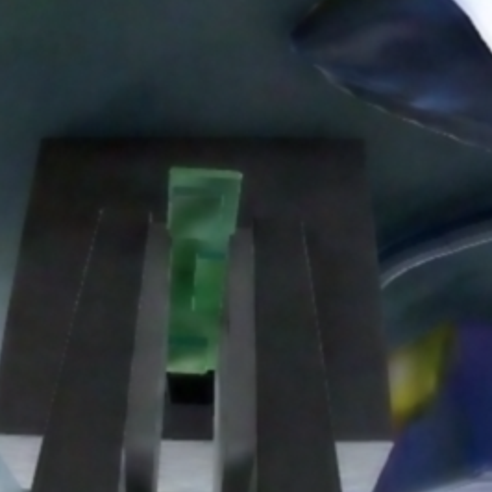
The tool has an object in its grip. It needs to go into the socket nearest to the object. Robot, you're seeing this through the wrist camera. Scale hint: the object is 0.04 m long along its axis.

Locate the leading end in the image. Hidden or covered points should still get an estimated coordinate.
(190, 370)

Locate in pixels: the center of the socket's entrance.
(195, 390)

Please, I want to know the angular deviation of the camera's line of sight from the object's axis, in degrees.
36

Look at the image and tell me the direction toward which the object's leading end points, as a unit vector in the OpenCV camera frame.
[-0.07, 0.66, 0.75]

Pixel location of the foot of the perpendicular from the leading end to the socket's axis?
(192, 351)

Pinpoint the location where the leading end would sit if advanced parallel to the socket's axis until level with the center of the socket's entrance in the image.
(194, 408)

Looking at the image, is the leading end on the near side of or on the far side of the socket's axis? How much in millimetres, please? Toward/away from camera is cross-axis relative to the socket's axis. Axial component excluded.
3.3 mm to the near side

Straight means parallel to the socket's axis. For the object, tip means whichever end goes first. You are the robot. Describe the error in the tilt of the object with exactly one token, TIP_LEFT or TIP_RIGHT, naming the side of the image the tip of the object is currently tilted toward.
TIP_LEFT

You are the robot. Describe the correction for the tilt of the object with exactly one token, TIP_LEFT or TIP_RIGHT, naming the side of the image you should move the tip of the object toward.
TIP_RIGHT

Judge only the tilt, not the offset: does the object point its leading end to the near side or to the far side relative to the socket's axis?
Near side

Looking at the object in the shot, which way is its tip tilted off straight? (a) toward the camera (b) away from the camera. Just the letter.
a

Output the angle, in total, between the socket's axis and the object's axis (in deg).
10

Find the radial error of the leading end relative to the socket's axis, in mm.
3.4
